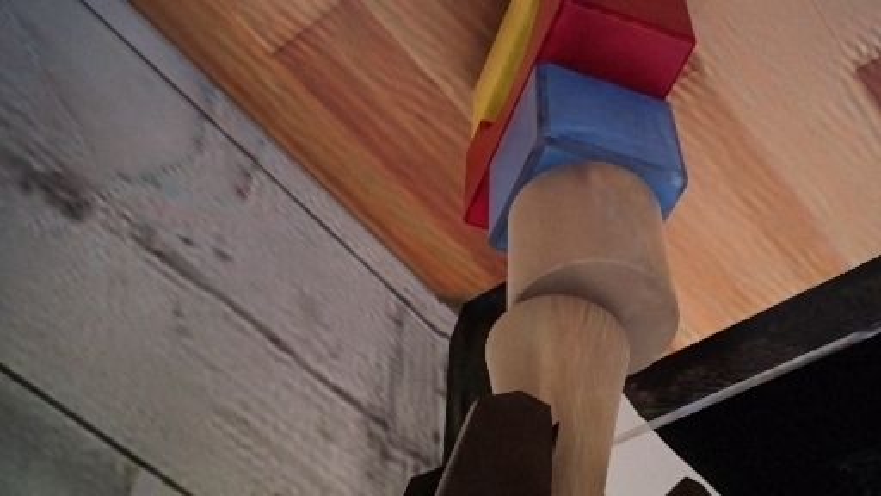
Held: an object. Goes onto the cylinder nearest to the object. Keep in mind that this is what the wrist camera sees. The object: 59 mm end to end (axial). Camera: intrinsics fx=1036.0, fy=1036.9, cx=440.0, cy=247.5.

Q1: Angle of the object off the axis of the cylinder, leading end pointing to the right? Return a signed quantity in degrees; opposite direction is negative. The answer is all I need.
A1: +1
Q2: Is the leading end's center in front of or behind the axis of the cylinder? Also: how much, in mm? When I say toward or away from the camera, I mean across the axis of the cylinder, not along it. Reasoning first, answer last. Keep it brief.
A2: Leading end at [557, 352], cylinder at [592, 325]
Gap along the axis ≈ 3.3 mm
Pushed straight on, it lands at [556, 338]
Its miss has a component of 10.7 px away from the viewer
Scale that way ≈ 4.18 px/mm
Offset = 10.7 / 4.18 = 2.6 mm
Final answer: 2.6 mm behind
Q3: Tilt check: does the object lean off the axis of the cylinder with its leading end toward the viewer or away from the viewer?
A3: away
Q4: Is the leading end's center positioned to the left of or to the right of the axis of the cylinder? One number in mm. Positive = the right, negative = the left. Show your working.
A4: Leading end at [557, 352], cylinder at [592, 325]
Gap along the axis ≈ 3.3 mm
Pushed straight on, it lands at [556, 338]
Its miss has a component of 37.4 px to the left
Scale that way ≈ 5.84 px/mm
Offset = 37.4 / 5.84 = 6.4 mm
Final answer: -6.4
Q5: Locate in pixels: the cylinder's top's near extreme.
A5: [589, 259]
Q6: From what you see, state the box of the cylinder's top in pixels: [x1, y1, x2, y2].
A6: [506, 260, 680, 384]
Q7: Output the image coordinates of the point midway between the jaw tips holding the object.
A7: [574, 476]
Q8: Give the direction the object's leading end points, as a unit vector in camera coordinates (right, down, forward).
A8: [0.09, -0.53, 0.85]
